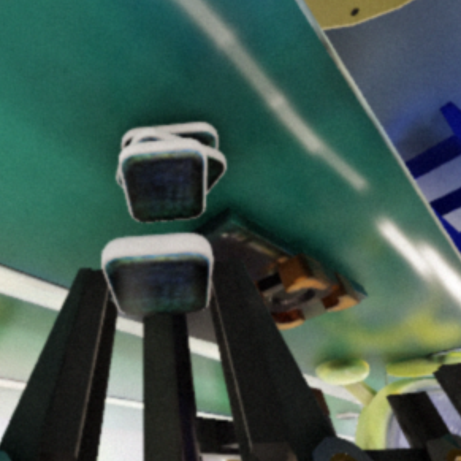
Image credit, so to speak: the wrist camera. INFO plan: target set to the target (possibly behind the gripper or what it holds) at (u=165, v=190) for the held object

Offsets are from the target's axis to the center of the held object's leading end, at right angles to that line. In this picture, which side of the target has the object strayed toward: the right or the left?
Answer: It has strayed toward the left.
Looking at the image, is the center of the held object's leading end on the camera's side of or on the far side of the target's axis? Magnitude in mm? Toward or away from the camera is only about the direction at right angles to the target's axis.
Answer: 7.4 mm to the far side
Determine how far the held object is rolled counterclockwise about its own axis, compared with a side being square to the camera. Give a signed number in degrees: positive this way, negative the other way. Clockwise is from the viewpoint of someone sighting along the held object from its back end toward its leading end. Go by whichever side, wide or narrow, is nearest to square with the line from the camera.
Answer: 3
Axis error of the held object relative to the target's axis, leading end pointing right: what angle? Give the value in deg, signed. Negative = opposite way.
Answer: 0
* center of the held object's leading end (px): [159, 262]
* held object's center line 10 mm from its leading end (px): [160, 287]
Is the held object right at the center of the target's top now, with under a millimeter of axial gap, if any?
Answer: no
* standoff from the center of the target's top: 30.6 mm
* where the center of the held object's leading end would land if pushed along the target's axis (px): [156, 201]
